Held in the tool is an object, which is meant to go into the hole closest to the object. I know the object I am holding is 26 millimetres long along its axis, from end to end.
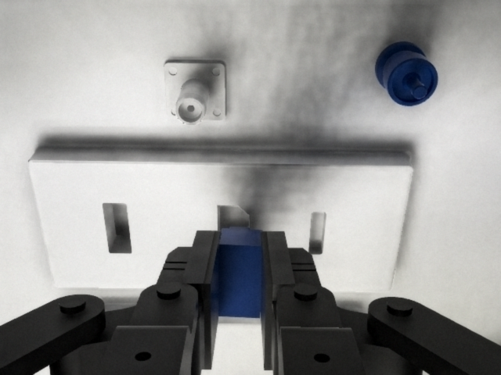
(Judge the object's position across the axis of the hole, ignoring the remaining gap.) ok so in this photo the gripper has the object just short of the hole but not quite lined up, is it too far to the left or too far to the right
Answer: too far to the right

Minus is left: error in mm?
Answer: 2.8 mm

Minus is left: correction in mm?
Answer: -2.8 mm

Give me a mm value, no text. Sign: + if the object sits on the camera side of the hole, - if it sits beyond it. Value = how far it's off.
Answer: -5.2

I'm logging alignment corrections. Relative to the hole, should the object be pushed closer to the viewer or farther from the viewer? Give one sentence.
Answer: It should be pushed closer to the viewer.

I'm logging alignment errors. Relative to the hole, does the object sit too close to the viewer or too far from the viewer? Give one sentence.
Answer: It sits too far from the viewer.

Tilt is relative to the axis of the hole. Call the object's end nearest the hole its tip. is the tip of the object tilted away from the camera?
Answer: yes

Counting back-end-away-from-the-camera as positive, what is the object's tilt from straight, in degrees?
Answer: -18.6 degrees
